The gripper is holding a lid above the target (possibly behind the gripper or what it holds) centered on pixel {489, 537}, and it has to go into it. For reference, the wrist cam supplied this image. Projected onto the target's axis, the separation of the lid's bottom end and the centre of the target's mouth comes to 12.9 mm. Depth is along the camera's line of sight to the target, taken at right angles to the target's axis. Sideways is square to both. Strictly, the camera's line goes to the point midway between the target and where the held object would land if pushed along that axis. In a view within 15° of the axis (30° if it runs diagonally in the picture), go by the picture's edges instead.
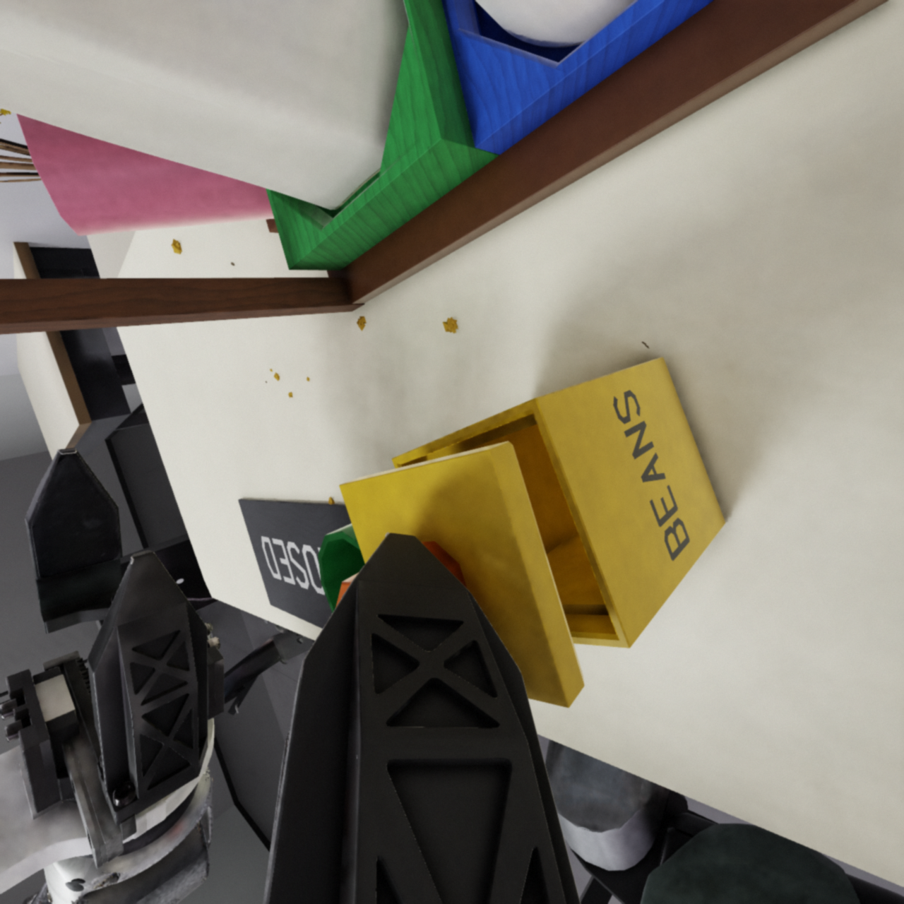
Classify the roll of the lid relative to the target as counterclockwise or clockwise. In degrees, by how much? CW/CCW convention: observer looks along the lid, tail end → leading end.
Clockwise, 5 deg
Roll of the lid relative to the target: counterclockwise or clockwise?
Clockwise
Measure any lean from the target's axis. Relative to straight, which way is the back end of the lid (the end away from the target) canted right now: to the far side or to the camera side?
Camera side
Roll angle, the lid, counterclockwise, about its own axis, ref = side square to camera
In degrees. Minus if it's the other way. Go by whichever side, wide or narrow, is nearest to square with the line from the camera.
-22
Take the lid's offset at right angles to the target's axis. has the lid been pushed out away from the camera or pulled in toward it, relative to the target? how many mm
pulled in toward the camera, 2.3 mm
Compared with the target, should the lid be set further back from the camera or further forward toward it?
Further back
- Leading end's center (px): (460, 562)
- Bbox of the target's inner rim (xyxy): [397, 410, 617, 638]
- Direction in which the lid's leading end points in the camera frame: [0.65, -0.25, 0.72]
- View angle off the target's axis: 48 deg
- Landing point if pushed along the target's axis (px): (498, 538)
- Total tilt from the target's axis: 4 deg
